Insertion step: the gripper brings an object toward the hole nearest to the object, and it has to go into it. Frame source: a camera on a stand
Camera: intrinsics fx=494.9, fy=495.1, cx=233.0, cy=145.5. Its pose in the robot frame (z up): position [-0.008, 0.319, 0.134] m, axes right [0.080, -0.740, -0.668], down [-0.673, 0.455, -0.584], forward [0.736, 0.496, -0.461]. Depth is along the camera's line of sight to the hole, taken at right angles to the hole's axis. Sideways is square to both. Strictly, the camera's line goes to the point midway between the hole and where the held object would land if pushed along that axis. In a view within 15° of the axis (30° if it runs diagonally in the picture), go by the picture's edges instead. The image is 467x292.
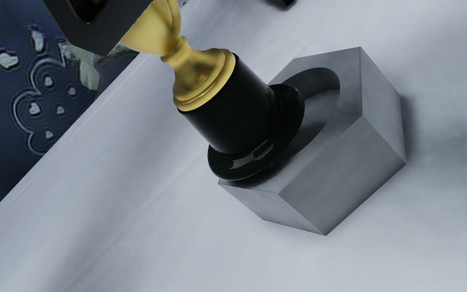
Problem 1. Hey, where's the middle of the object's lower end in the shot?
(255, 131)
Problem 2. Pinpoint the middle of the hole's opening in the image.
(286, 116)
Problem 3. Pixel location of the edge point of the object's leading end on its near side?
(278, 157)
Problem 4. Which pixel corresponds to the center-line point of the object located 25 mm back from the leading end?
(216, 92)
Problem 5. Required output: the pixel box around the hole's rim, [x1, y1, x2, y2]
[238, 67, 340, 168]
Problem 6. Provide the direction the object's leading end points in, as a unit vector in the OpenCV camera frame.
[0.62, 0.59, 0.52]
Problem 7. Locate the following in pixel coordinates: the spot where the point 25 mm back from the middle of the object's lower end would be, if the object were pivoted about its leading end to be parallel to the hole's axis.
(213, 93)
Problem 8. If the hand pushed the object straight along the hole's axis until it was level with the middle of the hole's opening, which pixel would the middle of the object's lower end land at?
(266, 141)
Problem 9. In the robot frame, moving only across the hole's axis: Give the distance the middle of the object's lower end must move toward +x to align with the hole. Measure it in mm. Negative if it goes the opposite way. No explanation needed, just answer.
+8.7
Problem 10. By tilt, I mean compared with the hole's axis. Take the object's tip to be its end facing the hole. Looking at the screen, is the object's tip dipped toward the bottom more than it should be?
Yes
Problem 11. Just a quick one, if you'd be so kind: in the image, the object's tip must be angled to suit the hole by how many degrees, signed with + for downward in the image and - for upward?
-2°
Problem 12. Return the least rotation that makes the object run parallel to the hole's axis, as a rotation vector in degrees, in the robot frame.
[-4, 2, 0]
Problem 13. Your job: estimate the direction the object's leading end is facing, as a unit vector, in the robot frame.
[0.03, 0.07, -1.00]
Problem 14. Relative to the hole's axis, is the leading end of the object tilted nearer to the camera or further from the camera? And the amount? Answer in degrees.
3° further
